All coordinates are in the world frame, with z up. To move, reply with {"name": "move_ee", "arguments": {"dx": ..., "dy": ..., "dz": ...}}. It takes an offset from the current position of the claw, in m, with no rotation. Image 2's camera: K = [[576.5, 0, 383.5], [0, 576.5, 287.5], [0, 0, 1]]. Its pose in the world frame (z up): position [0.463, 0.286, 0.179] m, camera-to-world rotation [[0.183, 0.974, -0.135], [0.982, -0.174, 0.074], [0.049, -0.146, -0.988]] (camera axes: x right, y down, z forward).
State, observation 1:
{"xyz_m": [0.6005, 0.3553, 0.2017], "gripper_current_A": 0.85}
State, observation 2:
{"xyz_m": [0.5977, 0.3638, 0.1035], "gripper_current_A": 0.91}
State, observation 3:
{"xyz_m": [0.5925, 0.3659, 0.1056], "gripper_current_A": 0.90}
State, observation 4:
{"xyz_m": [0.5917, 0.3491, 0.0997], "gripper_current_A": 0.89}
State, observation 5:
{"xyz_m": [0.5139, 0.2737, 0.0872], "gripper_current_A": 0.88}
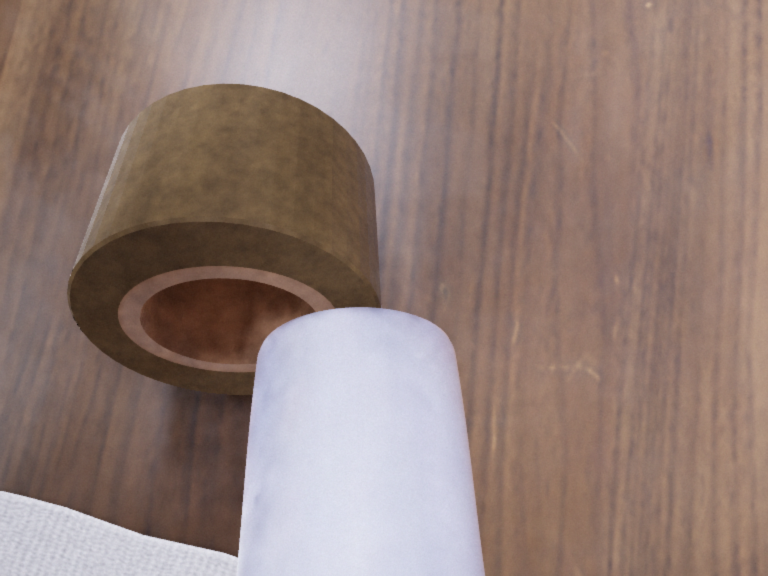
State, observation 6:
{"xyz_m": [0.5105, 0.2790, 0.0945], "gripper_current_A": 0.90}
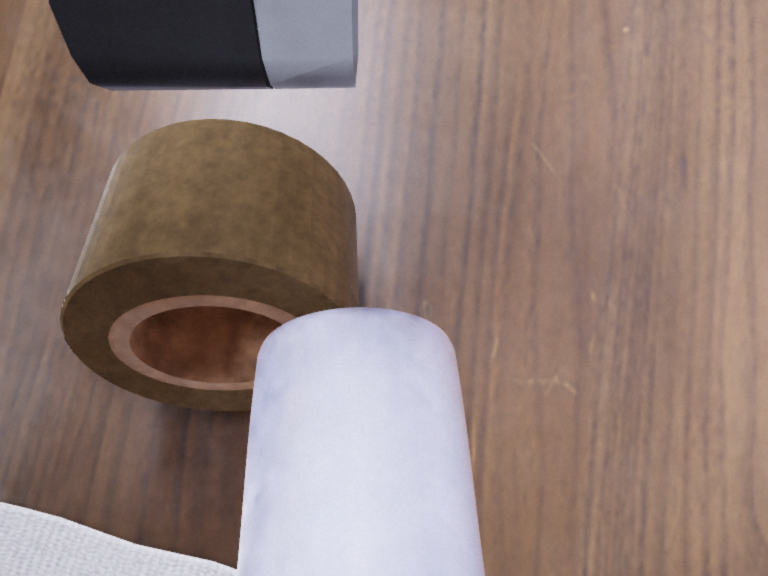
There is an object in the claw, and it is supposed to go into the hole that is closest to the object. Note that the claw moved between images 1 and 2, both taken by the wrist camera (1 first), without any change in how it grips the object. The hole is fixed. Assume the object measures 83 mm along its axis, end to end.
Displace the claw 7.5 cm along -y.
{"name": "move_ee", "arguments": {"dx": 0.0000, "dy": -0.0750, "dz": 0.0000}}
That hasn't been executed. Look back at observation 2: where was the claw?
[0.5977, 0.3638, 0.1035]
